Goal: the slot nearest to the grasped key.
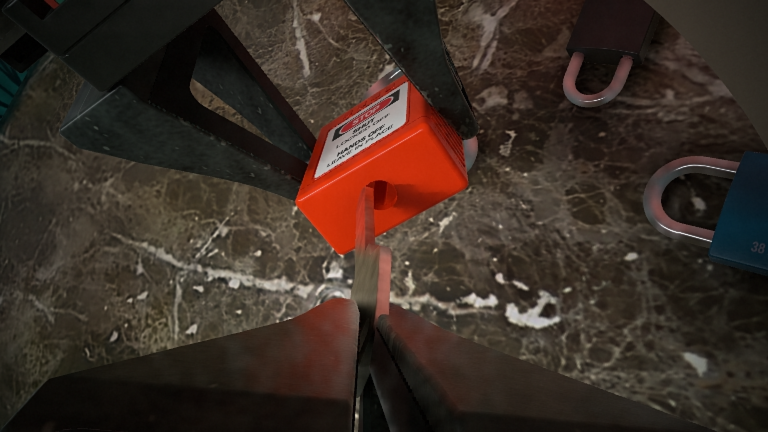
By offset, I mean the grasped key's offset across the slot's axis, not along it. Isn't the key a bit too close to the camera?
Yes
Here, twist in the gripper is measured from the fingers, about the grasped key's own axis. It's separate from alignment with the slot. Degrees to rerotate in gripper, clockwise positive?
-10°
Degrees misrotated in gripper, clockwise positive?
+10°
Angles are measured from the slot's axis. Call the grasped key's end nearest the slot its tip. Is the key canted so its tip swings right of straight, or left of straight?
Left
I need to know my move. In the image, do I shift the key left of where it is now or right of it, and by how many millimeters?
Right of it, 3.7 mm
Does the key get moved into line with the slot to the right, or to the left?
right
